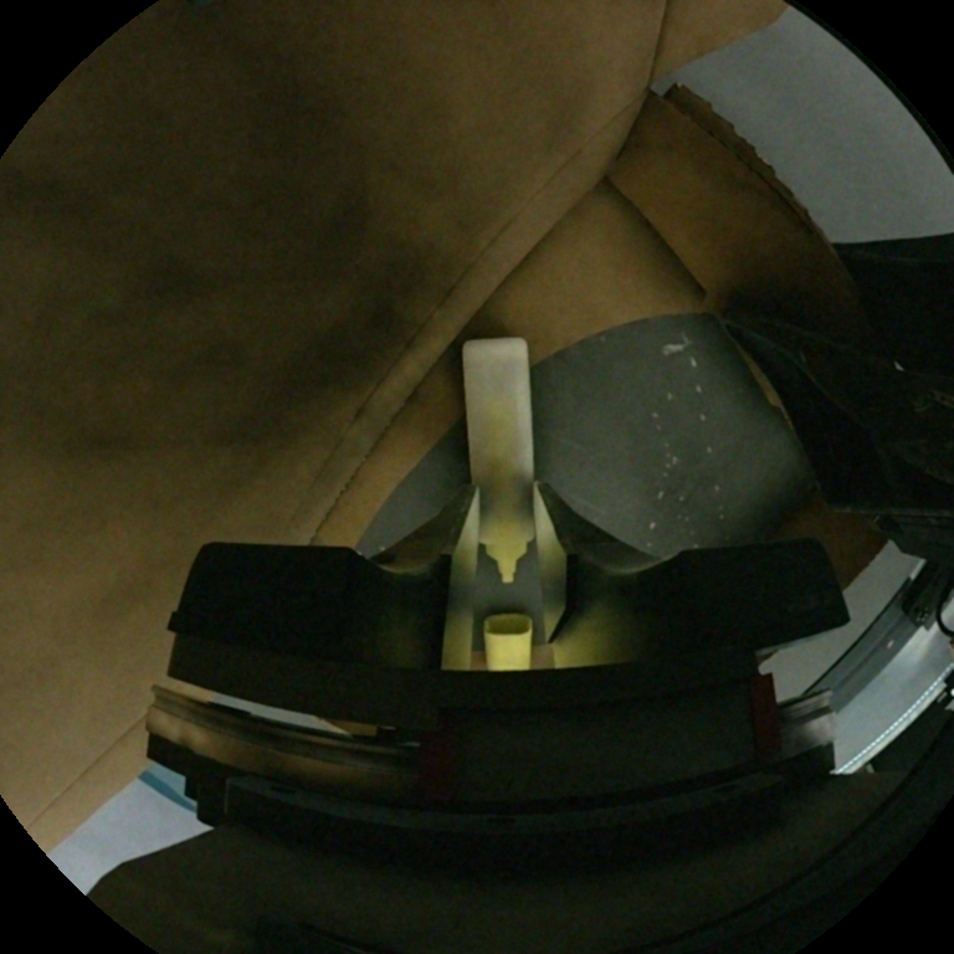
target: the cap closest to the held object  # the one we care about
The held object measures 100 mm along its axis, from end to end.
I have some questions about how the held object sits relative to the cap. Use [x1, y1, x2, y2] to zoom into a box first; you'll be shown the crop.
[420, 490, 620, 690]
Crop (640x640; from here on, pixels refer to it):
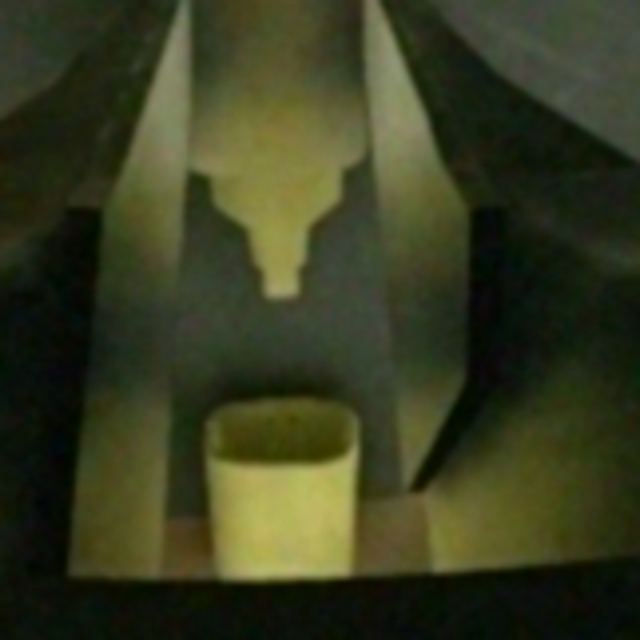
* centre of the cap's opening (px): (281, 431)
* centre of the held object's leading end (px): (281, 293)
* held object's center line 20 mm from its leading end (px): (275, 165)
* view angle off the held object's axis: 55°
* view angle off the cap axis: 46°
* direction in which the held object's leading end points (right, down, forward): [0.07, 0.94, 0.33]
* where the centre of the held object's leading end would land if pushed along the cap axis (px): (285, 472)
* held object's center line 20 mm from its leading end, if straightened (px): (277, 170)
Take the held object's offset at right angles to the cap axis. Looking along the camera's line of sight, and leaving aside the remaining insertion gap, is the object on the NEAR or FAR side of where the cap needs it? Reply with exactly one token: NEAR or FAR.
NEAR
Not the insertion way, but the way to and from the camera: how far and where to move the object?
9.0 mm farther from the camera
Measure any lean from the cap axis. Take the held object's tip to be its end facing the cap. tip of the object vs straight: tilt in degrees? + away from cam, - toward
-3°
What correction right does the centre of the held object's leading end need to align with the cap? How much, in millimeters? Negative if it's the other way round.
-0.5
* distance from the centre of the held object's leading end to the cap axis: 9.0 mm
